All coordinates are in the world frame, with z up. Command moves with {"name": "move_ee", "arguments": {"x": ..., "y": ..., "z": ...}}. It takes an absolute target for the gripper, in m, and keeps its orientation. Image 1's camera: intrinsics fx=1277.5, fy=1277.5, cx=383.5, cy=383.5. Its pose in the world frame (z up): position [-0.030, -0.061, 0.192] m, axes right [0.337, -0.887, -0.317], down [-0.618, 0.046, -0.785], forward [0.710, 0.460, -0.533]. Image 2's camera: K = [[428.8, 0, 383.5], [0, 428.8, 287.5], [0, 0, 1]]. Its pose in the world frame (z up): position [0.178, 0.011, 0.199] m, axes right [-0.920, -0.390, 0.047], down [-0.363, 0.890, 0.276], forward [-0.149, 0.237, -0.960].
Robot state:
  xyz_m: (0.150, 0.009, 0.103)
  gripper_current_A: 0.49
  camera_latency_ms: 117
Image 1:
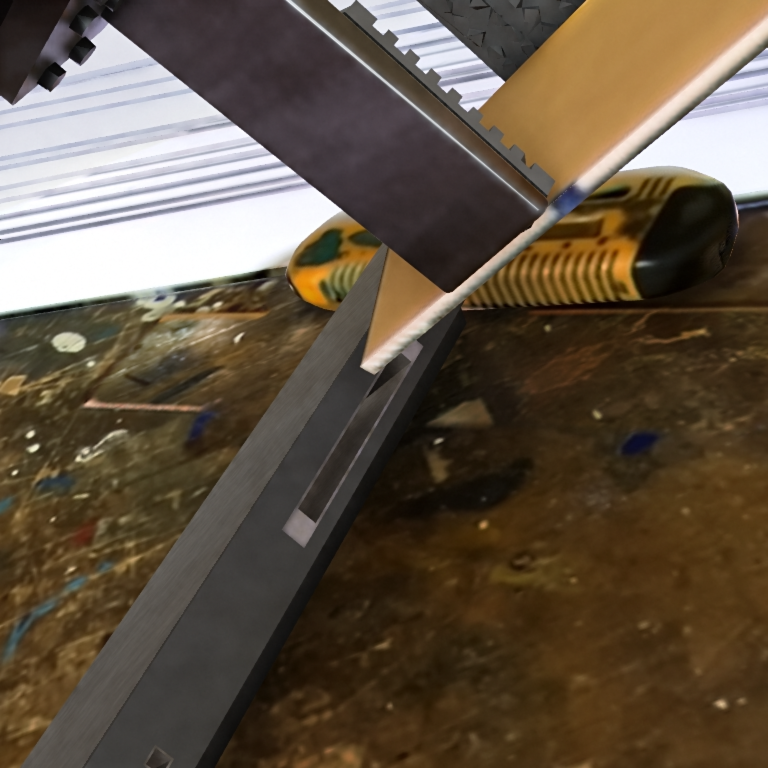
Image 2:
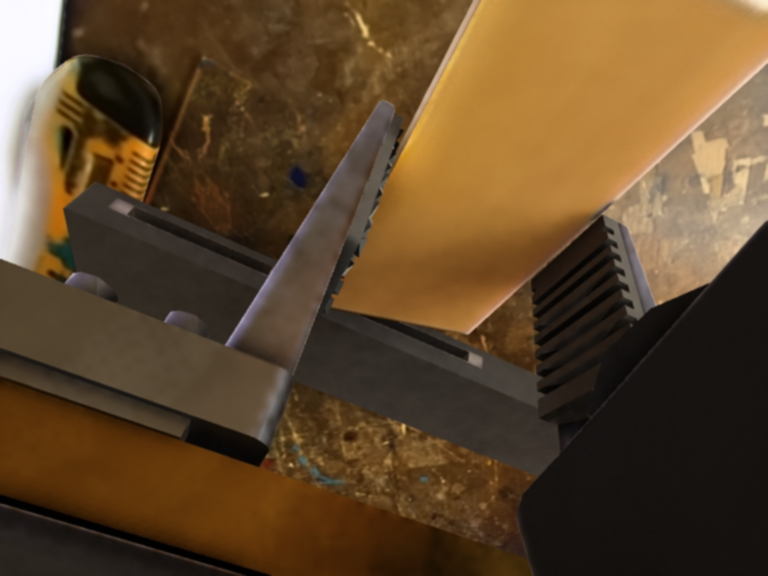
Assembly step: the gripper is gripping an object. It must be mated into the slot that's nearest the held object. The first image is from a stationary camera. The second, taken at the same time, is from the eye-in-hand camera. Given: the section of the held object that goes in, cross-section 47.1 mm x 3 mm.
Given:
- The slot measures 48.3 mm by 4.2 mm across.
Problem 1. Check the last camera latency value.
117 ms

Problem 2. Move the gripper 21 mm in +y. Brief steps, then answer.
Now at (0.150, 0.009, 0.103)
Move by (0.000, 0.021, 0.000)
x: 0.150 + 0.000 = 0.150
y: 0.009 + 0.021 = 0.030
z: 0.103 + 0.000 = 0.103
Answer: {"name": "move_ee", "arguments": {"x": 0.150, "y": 0.030, "z": 0.103}}
